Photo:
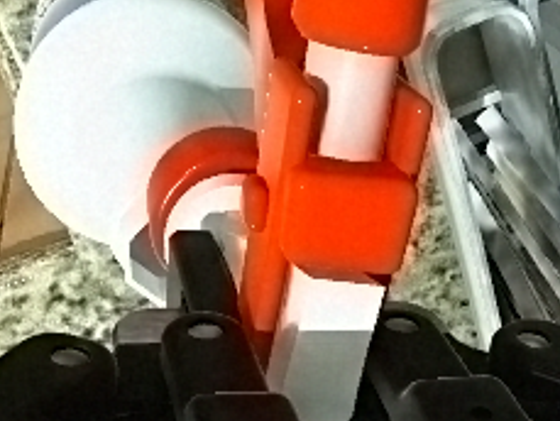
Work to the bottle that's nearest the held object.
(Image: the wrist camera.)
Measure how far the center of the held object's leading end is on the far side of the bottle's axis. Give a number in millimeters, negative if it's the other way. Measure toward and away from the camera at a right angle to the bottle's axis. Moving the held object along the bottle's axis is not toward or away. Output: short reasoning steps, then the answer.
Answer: Leading end at x=221, y=197, bottle at x=180, y=256
Gap along the axis ≈ 5.1 mm
Pushed straight on, it lands at x=218, y=188
Its miss has a component of 54.7 px closer to the camera
Scale that way ≈ 4.0 px/mm
Offset = 54.7 / 4.0 = 13.7 mm
Answer: -13.7
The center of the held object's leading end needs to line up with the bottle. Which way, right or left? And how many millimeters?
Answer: Left, 12.5 mm
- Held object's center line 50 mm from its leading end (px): x=261, y=322
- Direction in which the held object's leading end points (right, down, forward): [0.01, -0.42, 0.91]
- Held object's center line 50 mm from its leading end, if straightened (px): x=263, y=318
